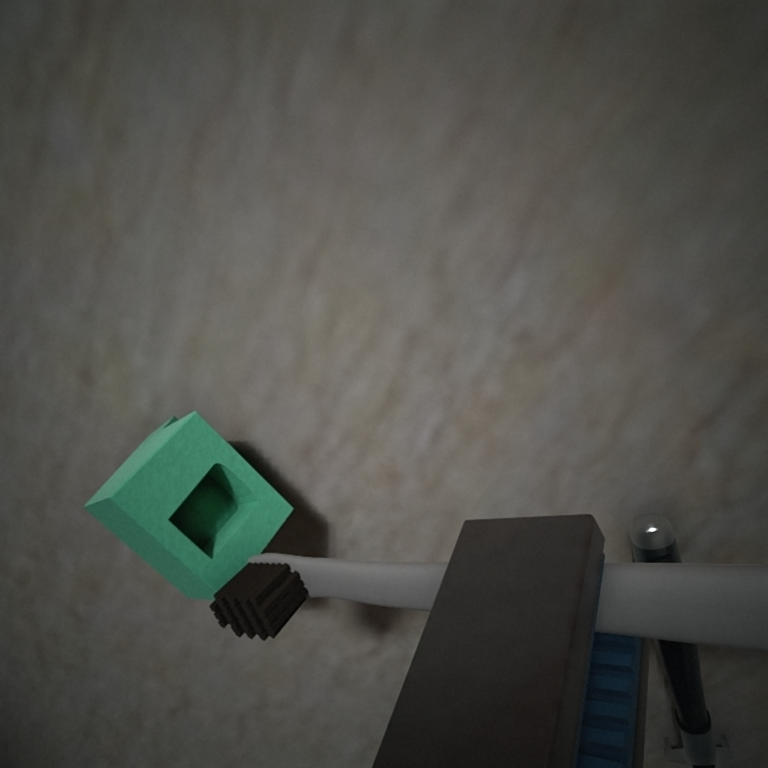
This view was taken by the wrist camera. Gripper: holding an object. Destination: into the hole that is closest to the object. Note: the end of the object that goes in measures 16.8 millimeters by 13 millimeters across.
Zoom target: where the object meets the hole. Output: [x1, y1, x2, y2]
[120, 338, 550, 768]
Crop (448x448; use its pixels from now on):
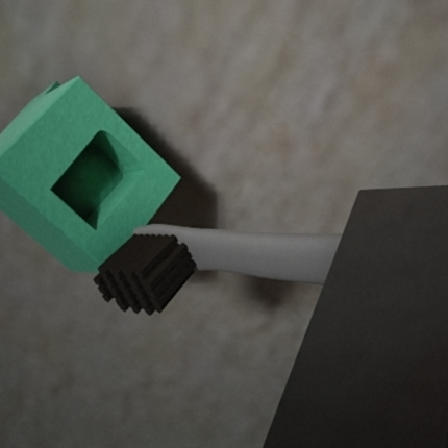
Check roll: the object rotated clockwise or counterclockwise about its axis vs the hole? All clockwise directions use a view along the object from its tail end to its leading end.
clockwise
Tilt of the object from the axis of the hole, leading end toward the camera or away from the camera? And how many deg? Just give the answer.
toward, 14 degrees
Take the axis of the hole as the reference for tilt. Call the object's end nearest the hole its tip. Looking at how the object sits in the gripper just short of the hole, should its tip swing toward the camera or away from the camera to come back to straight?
Its tip should swing 14° away from the camera.
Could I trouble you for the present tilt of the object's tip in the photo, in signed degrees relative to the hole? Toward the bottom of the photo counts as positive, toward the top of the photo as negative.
-3°
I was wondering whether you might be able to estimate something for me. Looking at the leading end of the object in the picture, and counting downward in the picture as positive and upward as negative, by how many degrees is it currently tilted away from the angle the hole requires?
-3°
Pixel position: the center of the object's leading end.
(119, 265)
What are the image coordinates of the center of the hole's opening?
(100, 178)
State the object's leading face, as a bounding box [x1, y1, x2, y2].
[89, 233, 146, 298]
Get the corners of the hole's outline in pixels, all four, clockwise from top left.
(103, 125), (147, 169), (97, 232), (47, 187)
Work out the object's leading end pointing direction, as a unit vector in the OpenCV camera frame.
[-0.78, 0.17, 0.60]
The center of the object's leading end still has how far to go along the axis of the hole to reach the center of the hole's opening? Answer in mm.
10.4 mm
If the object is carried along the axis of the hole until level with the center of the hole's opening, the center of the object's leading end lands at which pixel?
(102, 264)
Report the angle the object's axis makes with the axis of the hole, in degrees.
14 degrees
